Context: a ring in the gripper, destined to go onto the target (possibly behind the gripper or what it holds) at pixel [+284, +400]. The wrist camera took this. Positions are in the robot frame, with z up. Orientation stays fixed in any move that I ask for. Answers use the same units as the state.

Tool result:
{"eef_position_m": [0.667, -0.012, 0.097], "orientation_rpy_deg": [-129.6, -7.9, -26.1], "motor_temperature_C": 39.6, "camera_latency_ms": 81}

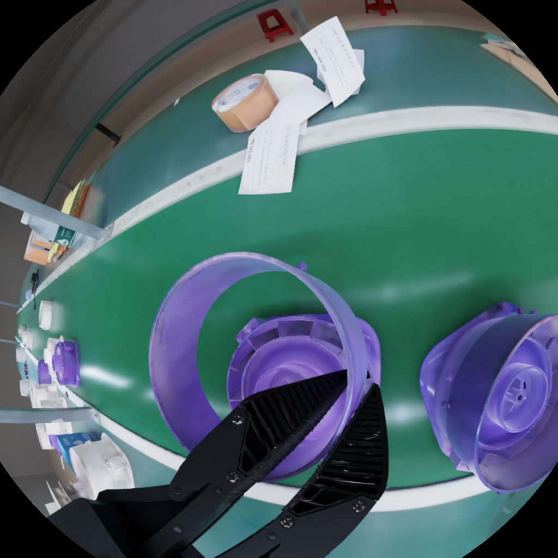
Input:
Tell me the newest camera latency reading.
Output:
81 ms
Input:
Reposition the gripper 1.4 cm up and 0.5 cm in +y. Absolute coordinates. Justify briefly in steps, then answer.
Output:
Now at [0.667, -0.012, 0.097]
Move by [0.000, 0.005, 0.014]
x: 0.667 + 0.000 = 0.667
y: -0.012 + 0.005 = -0.007
z: 0.097 + 0.014 = 0.111
=> [0.667, -0.007, 0.111]
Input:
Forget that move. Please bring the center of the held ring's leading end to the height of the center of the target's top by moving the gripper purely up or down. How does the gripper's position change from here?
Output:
[0.000, 0.000, -0.016]
